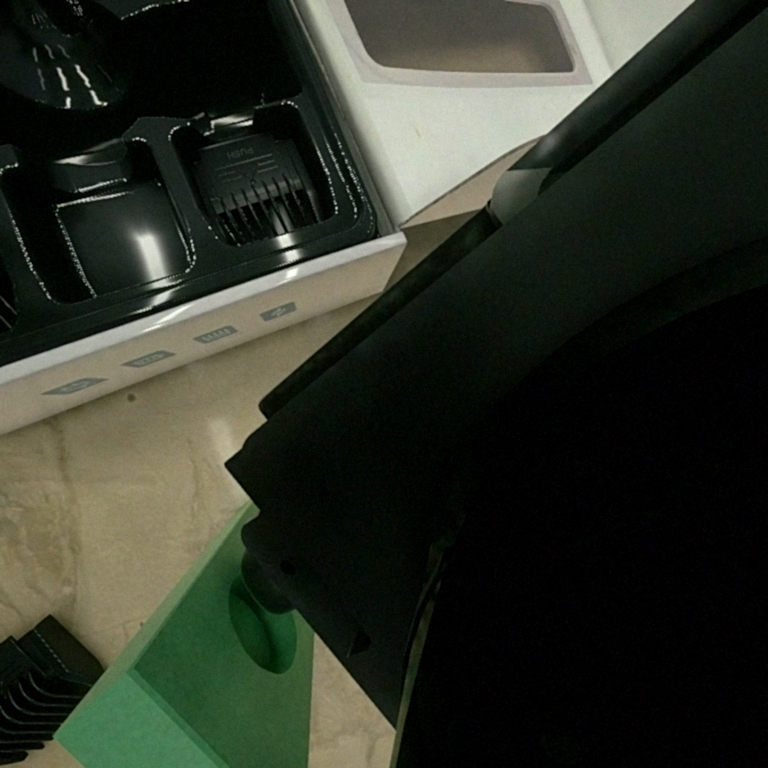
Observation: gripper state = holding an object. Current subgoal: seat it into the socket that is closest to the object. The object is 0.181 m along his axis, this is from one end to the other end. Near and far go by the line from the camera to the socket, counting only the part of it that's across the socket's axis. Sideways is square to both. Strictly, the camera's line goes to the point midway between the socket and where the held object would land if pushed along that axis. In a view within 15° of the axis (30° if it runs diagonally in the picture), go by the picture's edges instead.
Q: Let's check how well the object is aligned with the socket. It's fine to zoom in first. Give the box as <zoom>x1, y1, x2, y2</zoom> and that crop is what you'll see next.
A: <zoom>100, 488, 380, 768</zoom>
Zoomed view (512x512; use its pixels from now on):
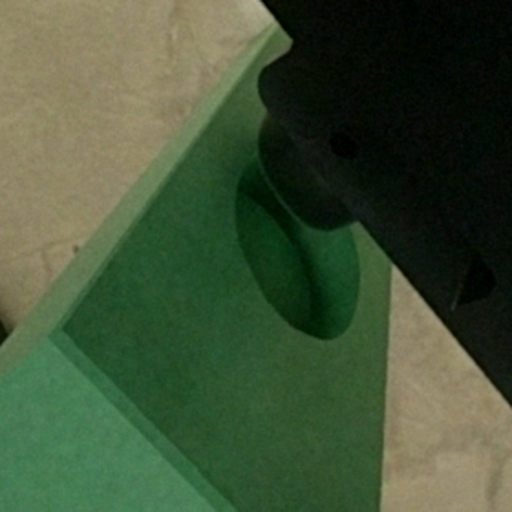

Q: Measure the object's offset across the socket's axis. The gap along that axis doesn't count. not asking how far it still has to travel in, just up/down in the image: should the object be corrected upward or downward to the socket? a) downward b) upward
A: a

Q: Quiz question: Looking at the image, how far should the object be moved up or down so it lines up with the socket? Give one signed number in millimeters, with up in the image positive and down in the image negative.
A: -9 mm

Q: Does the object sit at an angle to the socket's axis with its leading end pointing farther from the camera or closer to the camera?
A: Closer

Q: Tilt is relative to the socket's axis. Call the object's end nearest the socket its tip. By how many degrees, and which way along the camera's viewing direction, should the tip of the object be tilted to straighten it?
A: 6° away from the camera

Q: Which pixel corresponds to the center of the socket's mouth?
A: (301, 233)

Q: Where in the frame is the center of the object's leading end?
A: (286, 180)

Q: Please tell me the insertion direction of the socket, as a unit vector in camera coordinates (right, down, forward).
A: [-0.76, 0.63, -0.18]

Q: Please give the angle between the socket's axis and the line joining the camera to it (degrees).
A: 63

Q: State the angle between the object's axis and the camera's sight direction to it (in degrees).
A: 70

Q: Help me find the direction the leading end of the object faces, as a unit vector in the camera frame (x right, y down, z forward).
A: [-0.76, 0.59, -0.28]

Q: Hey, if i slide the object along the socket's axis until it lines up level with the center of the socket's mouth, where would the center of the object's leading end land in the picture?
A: (276, 188)
